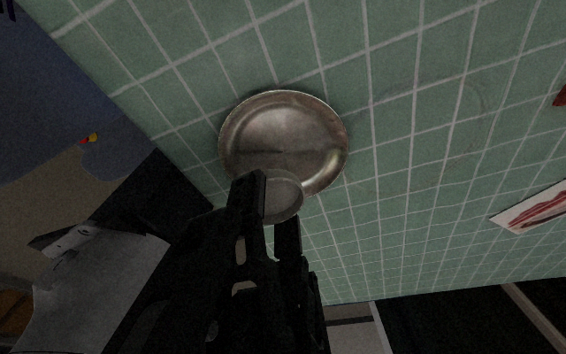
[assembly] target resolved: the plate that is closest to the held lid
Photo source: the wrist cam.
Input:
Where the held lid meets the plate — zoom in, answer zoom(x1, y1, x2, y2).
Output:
zoom(150, 30, 410, 290)
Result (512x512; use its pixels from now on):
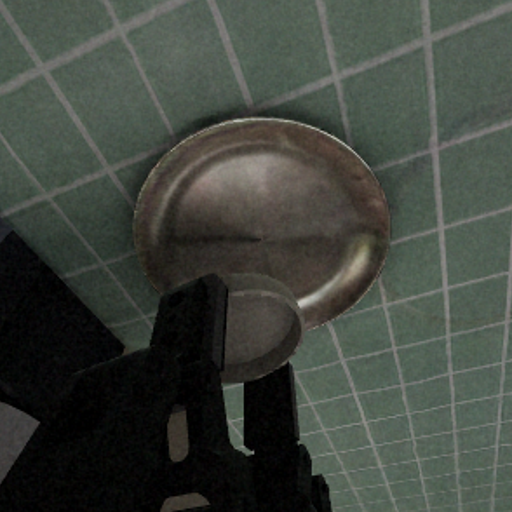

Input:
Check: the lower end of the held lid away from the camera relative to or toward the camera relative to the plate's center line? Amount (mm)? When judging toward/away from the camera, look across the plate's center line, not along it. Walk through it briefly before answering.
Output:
Leading end at [237, 322], plate at [260, 252]
Gap along the axis ≈ 57.8 mm
Pushed straight in, it lands at [242, 246]
Its miss has a component of 5.4 px toward the camera
Scale that way ≈ 1.52 px/mm
Offset = 5.4 / 1.52 = 3.6 mm
Final answer: toward, 3.6 mm

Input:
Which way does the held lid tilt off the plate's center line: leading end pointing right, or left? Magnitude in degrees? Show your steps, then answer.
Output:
Leading end at [237, 322]
10 mm back along its center line: [242, 339]
If it were straight, that would be at [236, 340]
The difference has a component of 5.4 px right
At about 2.48 px/mm, that's 5.4 / 2.48 = 2.2 mm
Its back end leans asin(2.2 / 10) = 13° that way, so its leading end points left
Final answer: left, 13°

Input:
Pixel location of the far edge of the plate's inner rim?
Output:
[257, 336]

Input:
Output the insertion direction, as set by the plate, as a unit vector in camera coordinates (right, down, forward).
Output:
[-0.01, -0.64, 0.76]

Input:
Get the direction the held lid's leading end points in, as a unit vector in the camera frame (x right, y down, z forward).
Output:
[-0.23, -0.62, 0.75]
